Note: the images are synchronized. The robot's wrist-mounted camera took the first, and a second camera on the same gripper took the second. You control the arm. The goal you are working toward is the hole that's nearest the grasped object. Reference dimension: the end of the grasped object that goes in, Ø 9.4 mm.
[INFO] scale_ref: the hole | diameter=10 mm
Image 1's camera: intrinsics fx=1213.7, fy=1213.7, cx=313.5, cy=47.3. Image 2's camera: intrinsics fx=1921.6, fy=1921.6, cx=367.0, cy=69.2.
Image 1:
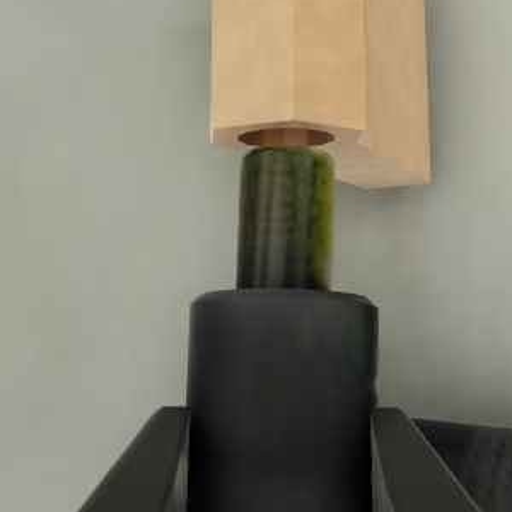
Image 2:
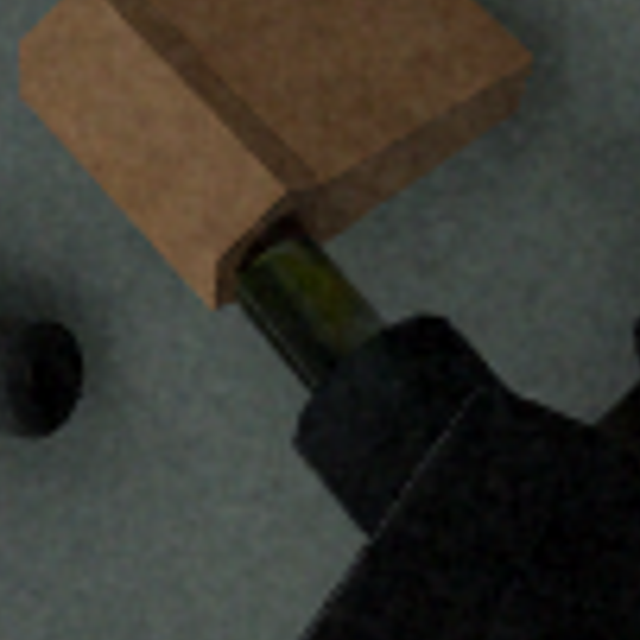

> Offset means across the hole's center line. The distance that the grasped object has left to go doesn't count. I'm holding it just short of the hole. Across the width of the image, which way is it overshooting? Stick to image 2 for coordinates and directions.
To the left.
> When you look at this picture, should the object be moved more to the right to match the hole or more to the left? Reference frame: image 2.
right
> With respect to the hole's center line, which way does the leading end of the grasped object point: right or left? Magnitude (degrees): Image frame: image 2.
right, 2°
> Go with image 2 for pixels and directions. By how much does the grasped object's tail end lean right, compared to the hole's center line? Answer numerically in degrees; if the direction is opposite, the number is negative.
-2
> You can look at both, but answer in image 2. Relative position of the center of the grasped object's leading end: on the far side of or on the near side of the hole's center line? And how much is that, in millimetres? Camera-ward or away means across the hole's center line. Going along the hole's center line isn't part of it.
near side, 2.5 mm
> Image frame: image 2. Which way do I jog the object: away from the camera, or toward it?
away
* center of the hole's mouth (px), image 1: (286, 138)
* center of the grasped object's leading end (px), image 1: (287, 155)
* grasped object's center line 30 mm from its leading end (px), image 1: (280, 478)
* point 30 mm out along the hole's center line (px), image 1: (287, 449)
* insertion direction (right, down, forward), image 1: [-0.01, -0.96, 0.28]
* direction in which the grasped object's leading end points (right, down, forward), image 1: [0.02, -0.95, 0.30]
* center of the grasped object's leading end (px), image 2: (272, 267)
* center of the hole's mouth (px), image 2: (278, 244)
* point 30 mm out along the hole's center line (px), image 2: (496, 477)
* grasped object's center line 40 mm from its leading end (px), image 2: (562, 608)
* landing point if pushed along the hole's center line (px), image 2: (256, 250)
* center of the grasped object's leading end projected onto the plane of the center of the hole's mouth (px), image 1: (287, 131)
